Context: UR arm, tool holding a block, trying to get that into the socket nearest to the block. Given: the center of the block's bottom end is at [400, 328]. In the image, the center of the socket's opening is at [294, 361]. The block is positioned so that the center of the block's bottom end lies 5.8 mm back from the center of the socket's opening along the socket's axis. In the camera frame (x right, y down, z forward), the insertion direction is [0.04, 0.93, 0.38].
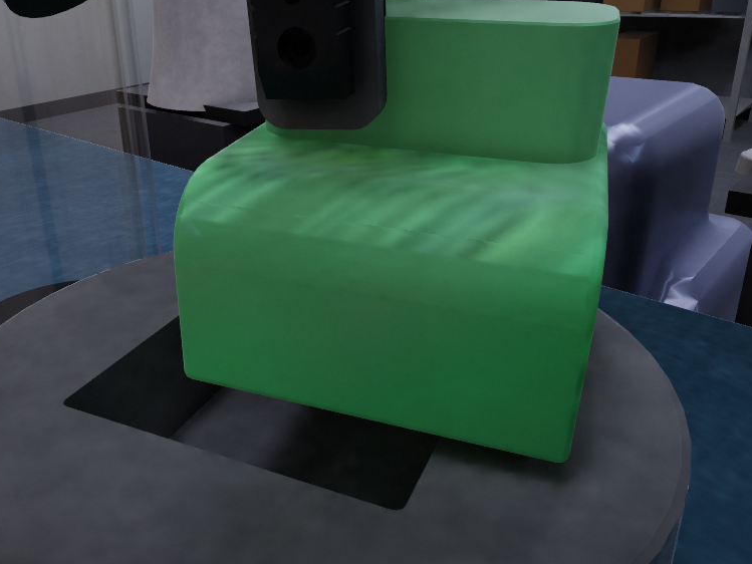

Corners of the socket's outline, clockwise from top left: [58, 404], [233, 274], [497, 323], [402, 513]
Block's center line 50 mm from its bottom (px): [414, 74]
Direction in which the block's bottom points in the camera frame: [0.02, 0.91, 0.42]
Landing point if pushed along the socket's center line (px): [400, 354]
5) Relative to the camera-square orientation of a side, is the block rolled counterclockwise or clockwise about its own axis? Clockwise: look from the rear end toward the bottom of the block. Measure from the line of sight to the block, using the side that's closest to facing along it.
Clockwise
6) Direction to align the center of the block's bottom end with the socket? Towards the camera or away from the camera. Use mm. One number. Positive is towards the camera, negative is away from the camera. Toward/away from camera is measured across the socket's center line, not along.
2.4
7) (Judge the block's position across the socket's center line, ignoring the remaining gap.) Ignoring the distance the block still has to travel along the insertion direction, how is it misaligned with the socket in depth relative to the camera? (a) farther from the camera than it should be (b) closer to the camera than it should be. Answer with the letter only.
a
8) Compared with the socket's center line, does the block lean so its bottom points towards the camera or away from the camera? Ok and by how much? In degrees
Away, 3 deg
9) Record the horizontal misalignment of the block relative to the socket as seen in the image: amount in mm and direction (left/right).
21.1 mm right
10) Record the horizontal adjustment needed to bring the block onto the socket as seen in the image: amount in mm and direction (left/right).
21.1 mm left
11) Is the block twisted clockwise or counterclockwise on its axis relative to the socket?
Counterclockwise
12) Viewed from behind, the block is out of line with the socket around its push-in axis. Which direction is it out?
Counterclockwise
